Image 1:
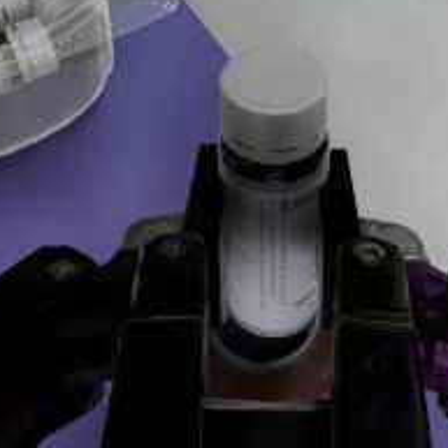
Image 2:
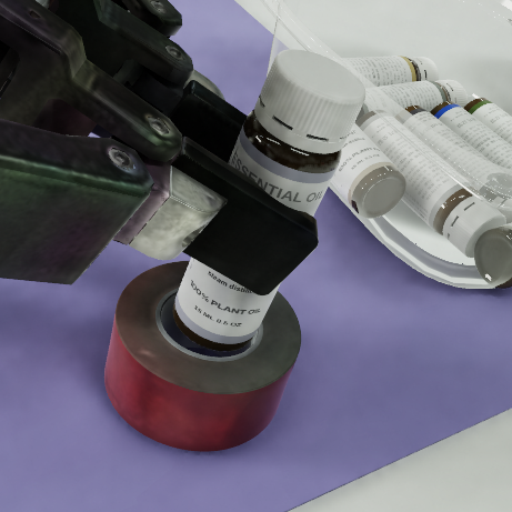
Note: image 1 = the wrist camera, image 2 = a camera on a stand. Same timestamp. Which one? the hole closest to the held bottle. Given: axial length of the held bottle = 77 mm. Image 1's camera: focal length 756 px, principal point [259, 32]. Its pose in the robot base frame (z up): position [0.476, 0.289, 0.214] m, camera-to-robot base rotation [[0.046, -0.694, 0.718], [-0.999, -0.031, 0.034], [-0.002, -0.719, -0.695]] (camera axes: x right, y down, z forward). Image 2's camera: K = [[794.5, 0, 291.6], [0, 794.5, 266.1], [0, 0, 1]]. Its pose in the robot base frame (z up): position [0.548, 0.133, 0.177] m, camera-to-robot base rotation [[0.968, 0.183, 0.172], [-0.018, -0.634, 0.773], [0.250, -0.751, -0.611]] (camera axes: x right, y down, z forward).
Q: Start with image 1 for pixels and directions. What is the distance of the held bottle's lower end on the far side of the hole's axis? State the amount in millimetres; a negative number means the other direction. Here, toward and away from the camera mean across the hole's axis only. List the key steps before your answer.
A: Image 1: leading end at [273, 303], hole at [263, 309]
Image 2: leading end at [213, 321], hole at [209, 321]
Let g be the gap along the axis, d the offset away from image 1's camera, and s the offset to the right in image 1
s ≈ 2.3 mm
In image 1 it looks 1.5 mm out along the axis: 0.43 g + 0.9 d - 0.01 s = 1.5
In image 2 it looks 0.1 mm out along the axis: 0.73 g + 0.1 d - 0.68 s = 0.1
Solving: g = 2.2 mm, d = 0.6 mm
So: 0.6
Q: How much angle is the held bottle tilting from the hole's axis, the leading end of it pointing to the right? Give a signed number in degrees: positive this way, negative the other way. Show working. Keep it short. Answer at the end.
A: Leading end at [273, 303]
50 mm back along its center line: [273, 170]
If it were straight, that would be at [275, 192]
The difference has a component of 2.2 px to the left
At about 4.7 px/mm, that's 2.2 / 4.7 = 0.5 mm
Its back end leans asin(0.5 / 50) = 1° that way, so its leading end points to the right
So: 1
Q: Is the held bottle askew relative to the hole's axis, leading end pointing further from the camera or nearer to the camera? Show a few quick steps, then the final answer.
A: If it were straight, the held bottle would be seen about 26° from end-on
It's seen about 33° from end-on
Its back end leans 33 - 26 = 7° further from the camera, so its leading end points nearer to the camera
So: Nearer
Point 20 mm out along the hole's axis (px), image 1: [264, 271]
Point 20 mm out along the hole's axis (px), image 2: [224, 266]
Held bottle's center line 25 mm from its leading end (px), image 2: [243, 253]
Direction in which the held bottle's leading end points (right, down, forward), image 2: [-0.36, 0.73, 0.58]
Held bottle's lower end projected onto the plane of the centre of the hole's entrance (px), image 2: [211, 327]
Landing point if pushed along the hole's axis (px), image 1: [273, 307]
